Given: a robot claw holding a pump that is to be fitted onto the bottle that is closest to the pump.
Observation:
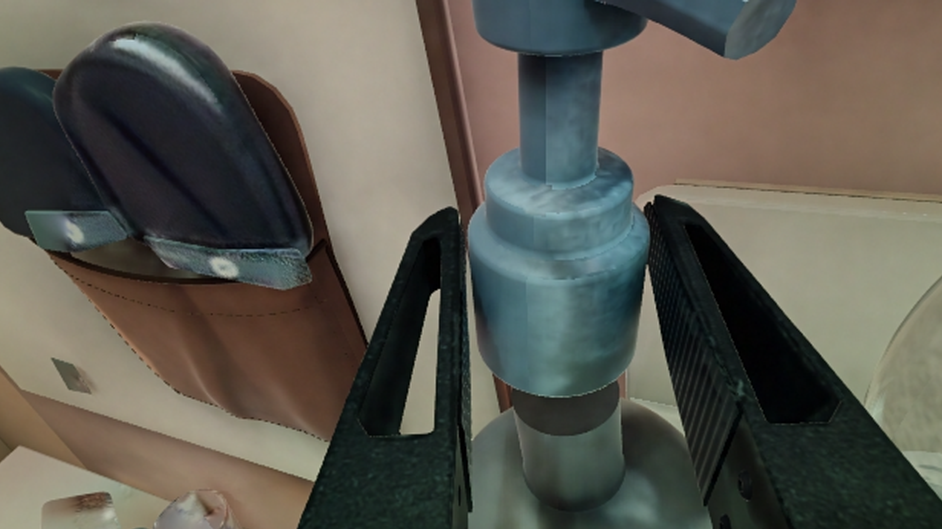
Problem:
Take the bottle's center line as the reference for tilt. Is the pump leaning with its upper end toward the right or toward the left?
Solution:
Its upper end is leaning toward the right.
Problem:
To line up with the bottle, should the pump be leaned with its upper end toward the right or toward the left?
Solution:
Its upper end should be leaned toward the left.
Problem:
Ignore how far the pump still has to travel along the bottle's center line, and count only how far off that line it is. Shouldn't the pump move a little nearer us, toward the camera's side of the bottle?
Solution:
No
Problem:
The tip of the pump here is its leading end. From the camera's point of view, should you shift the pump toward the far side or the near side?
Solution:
The far side
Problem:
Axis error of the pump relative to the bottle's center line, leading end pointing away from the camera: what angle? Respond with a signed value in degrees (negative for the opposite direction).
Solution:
+1
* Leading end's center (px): (555, 338)
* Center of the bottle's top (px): (564, 392)
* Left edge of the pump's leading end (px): (477, 341)
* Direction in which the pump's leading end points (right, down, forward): [0.06, 0.78, 0.62]
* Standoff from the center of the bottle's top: 23.5 mm
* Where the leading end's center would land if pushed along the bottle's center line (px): (565, 418)
